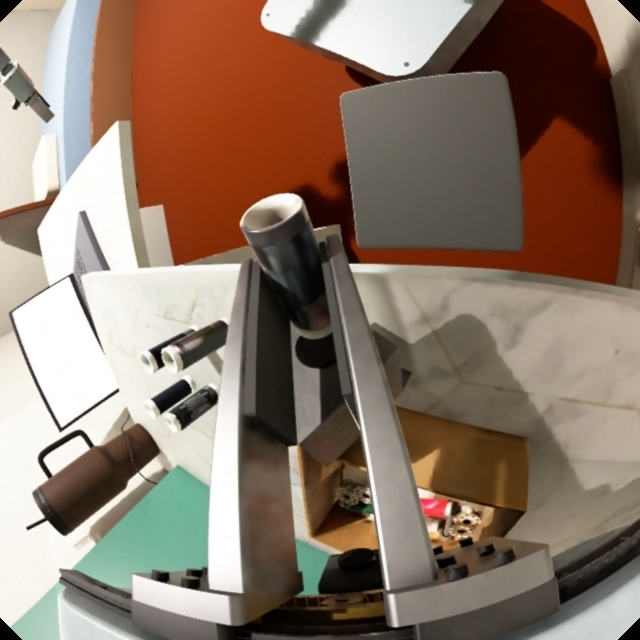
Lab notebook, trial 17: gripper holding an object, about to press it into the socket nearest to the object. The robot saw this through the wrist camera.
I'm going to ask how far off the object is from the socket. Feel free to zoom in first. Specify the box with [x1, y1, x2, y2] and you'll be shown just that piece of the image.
[180, 120, 480, 420]
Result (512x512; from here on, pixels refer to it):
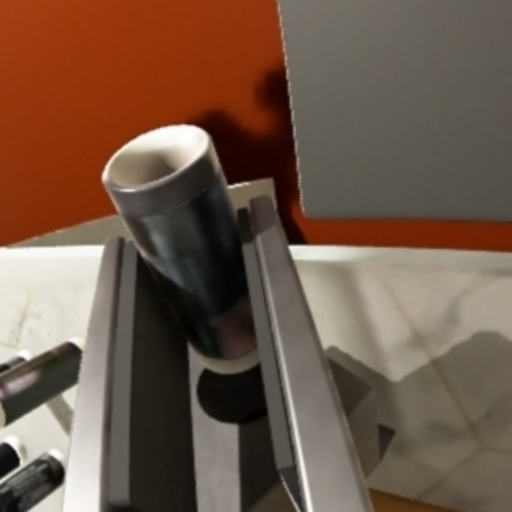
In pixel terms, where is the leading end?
[235, 340]
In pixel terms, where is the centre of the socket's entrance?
[241, 382]
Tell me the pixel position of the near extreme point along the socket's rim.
[257, 419]
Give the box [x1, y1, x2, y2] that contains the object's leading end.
[196, 308, 275, 374]
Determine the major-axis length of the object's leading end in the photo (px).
83
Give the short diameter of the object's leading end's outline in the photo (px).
63
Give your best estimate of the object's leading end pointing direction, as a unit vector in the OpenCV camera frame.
[0.25, 0.59, 0.77]
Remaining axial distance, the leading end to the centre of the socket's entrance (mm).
9.3 mm
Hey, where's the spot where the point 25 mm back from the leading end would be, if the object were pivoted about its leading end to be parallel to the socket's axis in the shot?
[202, 263]
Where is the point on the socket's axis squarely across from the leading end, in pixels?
[231, 359]
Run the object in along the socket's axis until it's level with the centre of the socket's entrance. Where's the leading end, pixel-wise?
[245, 363]
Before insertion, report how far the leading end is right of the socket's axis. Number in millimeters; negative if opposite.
2.6
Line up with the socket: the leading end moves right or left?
left
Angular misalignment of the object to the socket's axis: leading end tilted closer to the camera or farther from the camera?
farther
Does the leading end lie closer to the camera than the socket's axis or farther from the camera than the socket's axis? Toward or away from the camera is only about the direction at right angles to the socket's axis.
farther
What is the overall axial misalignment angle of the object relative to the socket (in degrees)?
2
